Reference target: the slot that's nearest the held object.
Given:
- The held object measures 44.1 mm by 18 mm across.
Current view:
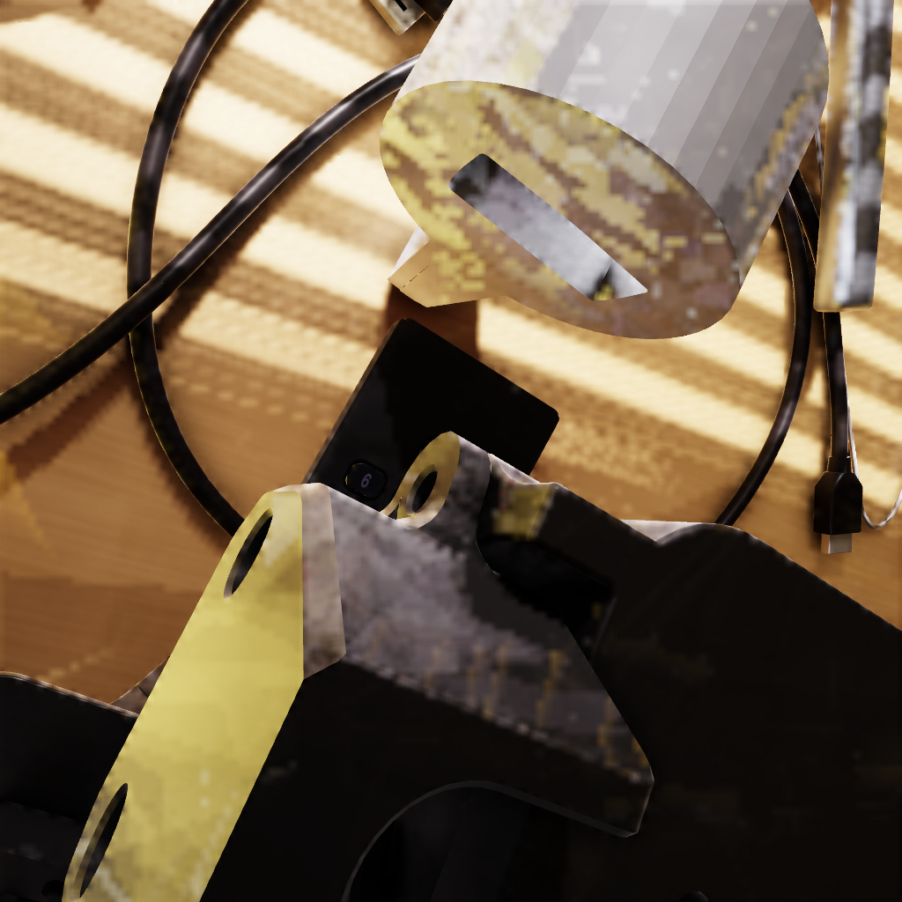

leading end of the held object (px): [476, 366]
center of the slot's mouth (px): [546, 236]
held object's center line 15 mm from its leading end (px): [445, 422]
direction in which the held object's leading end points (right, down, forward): [0.48, -0.87, 0.07]
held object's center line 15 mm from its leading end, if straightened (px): [446, 421]
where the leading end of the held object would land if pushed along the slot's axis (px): [529, 266]

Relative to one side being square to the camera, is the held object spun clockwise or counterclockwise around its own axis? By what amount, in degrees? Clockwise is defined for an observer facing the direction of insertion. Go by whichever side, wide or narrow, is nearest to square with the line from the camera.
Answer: clockwise, 15°

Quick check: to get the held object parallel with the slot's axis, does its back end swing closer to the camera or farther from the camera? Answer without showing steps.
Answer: closer

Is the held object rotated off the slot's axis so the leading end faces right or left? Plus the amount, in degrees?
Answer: right, 1°

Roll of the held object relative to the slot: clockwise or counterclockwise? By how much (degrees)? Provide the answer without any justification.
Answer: counterclockwise, 6°

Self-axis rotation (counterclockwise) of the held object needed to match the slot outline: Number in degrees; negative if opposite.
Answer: -6

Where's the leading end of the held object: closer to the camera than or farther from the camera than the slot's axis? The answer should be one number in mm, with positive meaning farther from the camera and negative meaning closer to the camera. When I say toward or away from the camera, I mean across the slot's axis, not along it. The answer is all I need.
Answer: +17

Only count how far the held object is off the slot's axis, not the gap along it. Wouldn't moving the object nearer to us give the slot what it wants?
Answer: Yes
